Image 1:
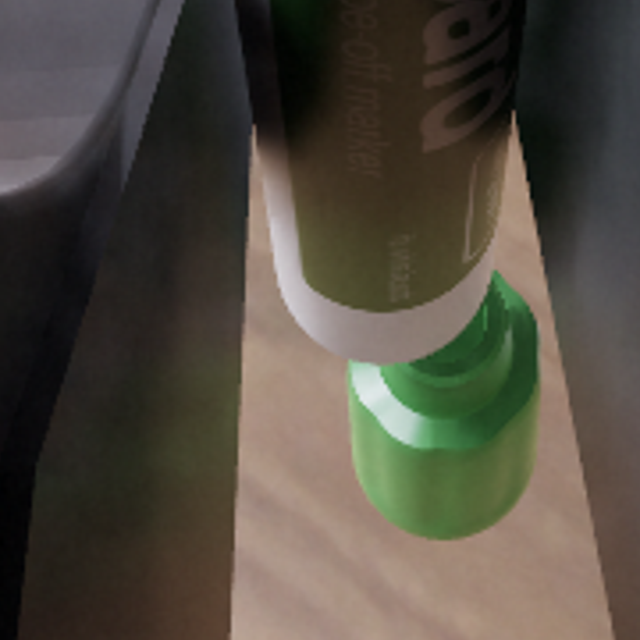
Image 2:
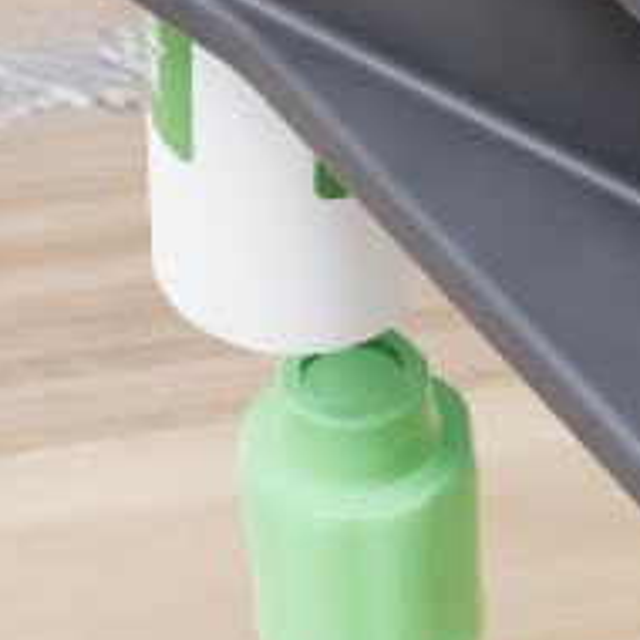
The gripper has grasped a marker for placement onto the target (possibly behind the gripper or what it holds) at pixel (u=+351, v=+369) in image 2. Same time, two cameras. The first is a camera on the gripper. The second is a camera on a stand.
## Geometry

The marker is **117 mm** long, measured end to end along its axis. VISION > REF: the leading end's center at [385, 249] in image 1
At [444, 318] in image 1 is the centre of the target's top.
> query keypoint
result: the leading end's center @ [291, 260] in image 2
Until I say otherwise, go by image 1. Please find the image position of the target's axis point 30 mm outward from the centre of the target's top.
[444, 149]

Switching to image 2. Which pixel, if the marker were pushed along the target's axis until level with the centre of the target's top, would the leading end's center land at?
[307, 408]

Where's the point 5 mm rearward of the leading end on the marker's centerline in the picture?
[293, 205]

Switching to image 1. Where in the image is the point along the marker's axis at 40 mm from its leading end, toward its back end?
[382, 43]

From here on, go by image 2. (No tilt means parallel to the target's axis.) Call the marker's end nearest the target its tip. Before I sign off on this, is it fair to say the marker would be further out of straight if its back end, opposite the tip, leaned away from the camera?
No

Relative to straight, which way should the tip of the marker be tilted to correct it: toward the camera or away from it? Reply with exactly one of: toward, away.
toward

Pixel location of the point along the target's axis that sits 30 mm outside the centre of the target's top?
[322, 21]

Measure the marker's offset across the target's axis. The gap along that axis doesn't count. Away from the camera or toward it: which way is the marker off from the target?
toward

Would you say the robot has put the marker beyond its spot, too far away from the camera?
No

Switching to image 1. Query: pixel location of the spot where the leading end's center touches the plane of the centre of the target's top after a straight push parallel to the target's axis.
[388, 321]

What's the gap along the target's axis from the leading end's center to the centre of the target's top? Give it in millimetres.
14 mm
